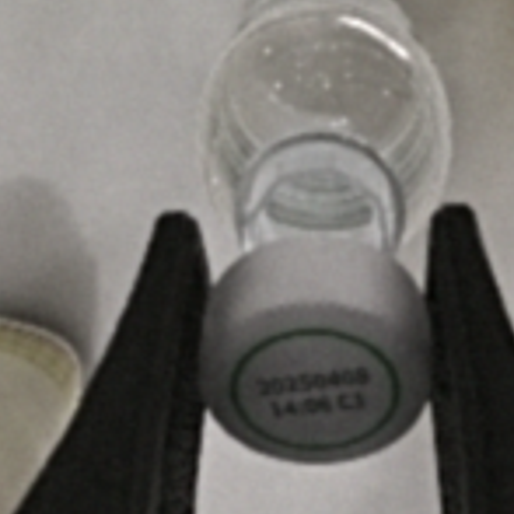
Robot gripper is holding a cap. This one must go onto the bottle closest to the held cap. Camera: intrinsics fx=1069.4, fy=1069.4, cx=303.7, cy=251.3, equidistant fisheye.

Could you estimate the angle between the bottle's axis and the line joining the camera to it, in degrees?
19

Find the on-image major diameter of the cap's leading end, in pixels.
222

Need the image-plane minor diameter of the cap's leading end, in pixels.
168

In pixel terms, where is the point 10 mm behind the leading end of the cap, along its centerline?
[315, 370]

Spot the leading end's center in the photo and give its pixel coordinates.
[316, 321]

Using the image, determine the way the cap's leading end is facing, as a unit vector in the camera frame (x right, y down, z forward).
[0.03, -0.60, 0.80]

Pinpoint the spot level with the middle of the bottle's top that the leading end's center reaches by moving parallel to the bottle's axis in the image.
[319, 240]

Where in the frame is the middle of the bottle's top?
[318, 239]

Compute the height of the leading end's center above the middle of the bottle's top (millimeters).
34.2

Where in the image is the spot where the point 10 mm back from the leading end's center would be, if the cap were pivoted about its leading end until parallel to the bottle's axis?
[315, 352]

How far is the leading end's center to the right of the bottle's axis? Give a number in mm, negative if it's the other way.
0.1

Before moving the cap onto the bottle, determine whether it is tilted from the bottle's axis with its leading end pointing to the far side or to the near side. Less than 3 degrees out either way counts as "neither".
near side

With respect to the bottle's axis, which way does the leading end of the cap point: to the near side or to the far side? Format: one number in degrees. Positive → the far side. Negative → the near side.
-17
